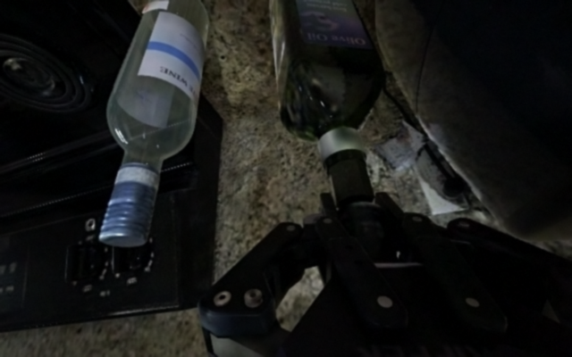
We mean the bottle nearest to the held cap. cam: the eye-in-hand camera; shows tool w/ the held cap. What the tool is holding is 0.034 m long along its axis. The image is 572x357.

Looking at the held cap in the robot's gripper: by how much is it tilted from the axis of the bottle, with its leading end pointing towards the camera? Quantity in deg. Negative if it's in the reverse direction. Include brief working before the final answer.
If it were straight, the held cap would be seen about 70° from end-on
It's seen about 57° from end-on
Its back end leans 70 - 57 = 13° towards the camera, so its leading end points away from the camera
=> -13
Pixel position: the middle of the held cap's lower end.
(358, 217)
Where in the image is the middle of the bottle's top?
(354, 202)
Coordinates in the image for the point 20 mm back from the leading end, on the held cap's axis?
(364, 247)
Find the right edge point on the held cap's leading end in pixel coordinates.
(384, 212)
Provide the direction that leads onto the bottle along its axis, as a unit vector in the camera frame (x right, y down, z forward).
[-0.08, -0.85, 0.51]
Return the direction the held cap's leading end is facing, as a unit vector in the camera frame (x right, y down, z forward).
[0.01, -0.74, 0.68]
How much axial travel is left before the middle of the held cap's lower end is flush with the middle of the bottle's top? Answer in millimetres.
11.0 mm
